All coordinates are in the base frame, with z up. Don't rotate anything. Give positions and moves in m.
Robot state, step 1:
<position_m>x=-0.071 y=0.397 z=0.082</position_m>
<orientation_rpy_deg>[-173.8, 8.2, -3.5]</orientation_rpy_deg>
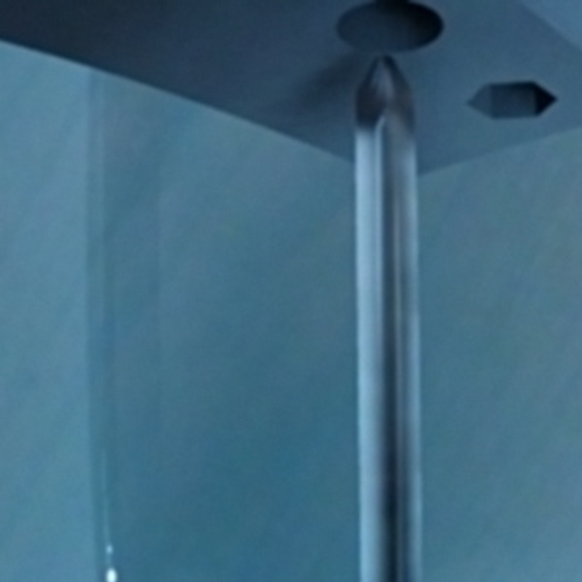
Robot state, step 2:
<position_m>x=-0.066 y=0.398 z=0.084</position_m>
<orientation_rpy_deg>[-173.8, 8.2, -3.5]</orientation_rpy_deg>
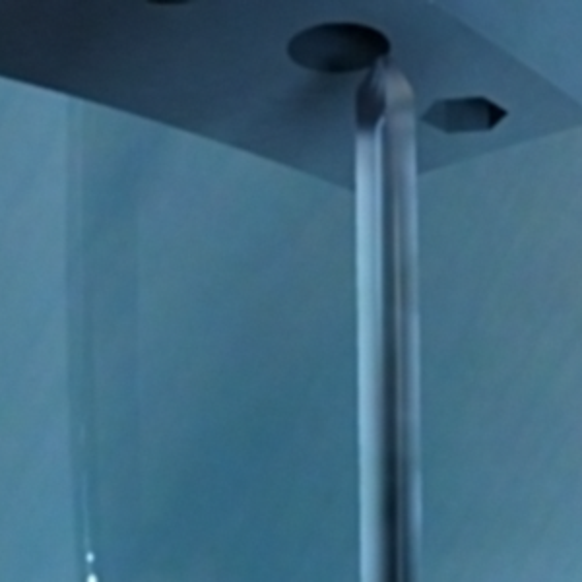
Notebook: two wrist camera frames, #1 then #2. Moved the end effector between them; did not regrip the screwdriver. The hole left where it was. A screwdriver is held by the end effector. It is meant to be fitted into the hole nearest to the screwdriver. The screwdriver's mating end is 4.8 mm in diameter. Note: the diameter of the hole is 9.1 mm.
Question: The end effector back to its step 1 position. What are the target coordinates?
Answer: x=-0.071 y=0.397 z=0.082
